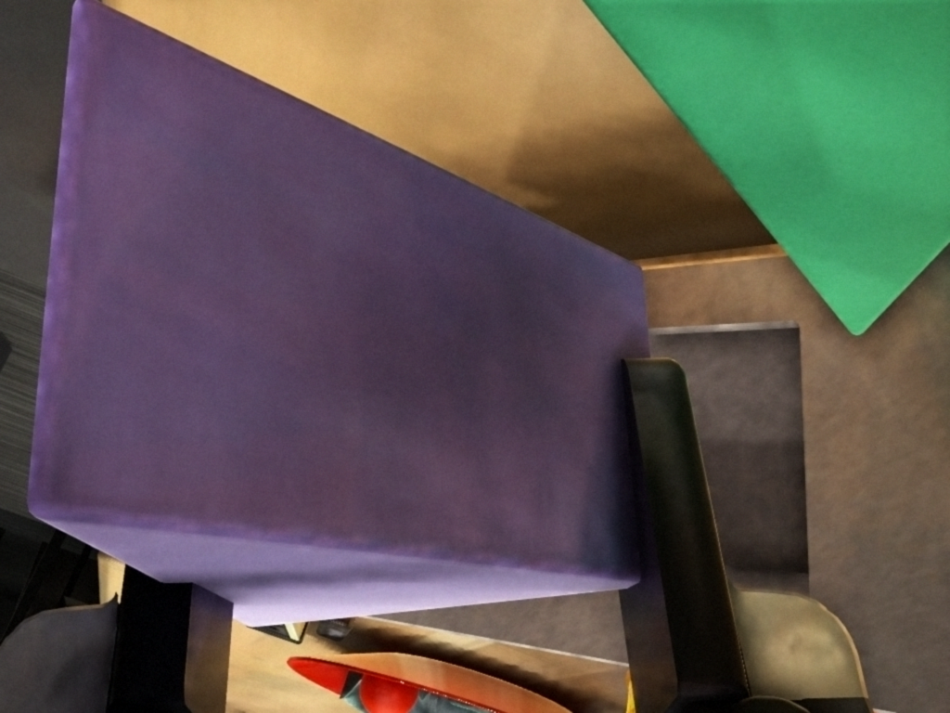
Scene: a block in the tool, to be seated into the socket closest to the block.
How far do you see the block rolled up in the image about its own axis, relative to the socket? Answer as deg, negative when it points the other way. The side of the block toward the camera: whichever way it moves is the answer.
11

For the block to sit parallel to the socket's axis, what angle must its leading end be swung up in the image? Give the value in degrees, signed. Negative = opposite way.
12

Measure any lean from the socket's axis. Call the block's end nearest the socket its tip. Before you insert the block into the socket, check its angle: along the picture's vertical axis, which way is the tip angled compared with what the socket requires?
Down

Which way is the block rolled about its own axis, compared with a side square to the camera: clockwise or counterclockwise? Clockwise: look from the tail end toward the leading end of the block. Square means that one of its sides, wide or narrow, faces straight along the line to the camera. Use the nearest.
counterclockwise

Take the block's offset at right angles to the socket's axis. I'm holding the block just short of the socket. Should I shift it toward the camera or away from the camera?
I should shift it toward the camera.

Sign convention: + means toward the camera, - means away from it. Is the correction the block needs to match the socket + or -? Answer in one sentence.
The correction is +.
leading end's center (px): [426, 467]
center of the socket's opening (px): [576, 456]
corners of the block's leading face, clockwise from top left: [258, 387], [647, 264], [675, 584], [252, 627]
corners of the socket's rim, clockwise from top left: [403, 342], [800, 319], [809, 610], [408, 559]
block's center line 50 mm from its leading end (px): [93, 405]
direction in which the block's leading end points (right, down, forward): [0.66, 0.20, 0.73]
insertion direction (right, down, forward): [0.66, 0.00, 0.75]
